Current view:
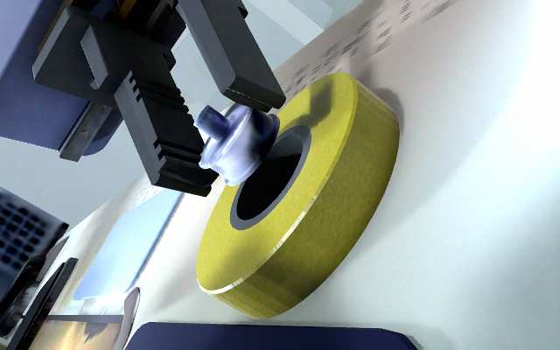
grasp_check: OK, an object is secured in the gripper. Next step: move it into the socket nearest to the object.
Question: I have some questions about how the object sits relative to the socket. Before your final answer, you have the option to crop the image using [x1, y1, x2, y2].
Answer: [180, 80, 370, 270]
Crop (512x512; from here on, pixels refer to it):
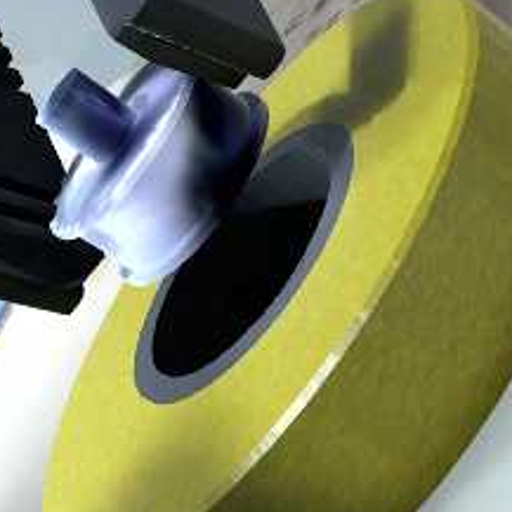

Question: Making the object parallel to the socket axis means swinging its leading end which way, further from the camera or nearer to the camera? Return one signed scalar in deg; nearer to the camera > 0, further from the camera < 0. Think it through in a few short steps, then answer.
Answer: Leading end at (194, 190)
10 mm back along its center line: (106, 132)
If it were straight, that would be at (106, 130)
The difference has a component of 0.4 px nearer to the camera
At about 2.06 px/mm, that's 0.4 / 2.06 = 0.2 mm
Its rear end leans asin(0.2 / 10) = 1° that way, so its leading end points further from the camera
=> 1

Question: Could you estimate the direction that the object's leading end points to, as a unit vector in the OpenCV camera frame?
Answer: [0.78, 0.52, 0.34]

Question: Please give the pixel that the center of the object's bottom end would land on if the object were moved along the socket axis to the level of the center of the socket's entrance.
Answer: (254, 231)

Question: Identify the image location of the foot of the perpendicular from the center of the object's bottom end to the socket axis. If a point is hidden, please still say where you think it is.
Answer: (176, 219)
